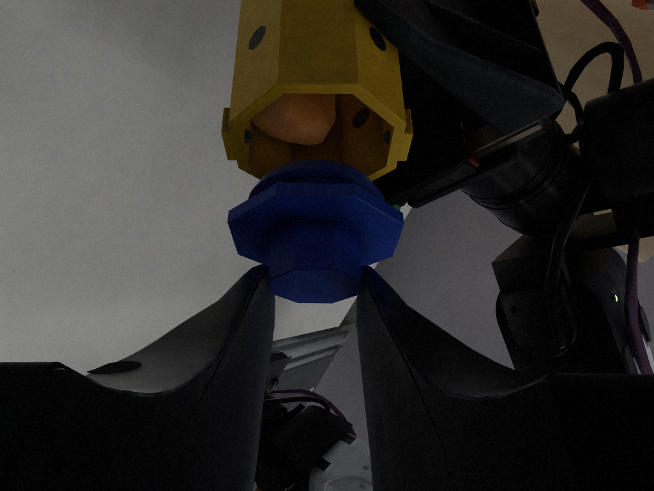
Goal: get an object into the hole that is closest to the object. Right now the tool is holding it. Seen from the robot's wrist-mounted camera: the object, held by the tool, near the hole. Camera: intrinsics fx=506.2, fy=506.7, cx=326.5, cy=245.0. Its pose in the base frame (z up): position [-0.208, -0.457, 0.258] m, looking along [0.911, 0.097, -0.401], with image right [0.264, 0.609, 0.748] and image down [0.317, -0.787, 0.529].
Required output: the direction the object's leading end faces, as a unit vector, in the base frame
[0.12, 0.75, -0.65]
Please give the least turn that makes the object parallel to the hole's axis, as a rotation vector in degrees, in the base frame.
[-1, -1, -1]
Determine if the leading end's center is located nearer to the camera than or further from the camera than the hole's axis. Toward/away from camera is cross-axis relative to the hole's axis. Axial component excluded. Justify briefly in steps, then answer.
Leading end at [316, 194], hole at [317, 147]
Gap along the axis ≈ 6.9 mm
Pushed straight in, it lands at [316, 175]
Its miss has a component of 28.1 px further from the camera
Scale that way ≈ 2.18 px/mm
Offset = 28.1 / 2.18 = 12.9 mm
Answer: Further
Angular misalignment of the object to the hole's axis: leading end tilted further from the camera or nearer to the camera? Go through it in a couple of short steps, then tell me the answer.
If it were straight, the object would be seen about 56° from end-on
It's seen about 58° from end-on
Its tail end leans 58 - 56 = 2° further from the camera, so its leading end points nearer to the camera
Answer: Nearer
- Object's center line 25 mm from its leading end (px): [315, 274]
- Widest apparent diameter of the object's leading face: 124 px
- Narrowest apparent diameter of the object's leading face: 67 px
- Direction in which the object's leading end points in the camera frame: [0.00, -0.89, 0.45]
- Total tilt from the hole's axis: 2°
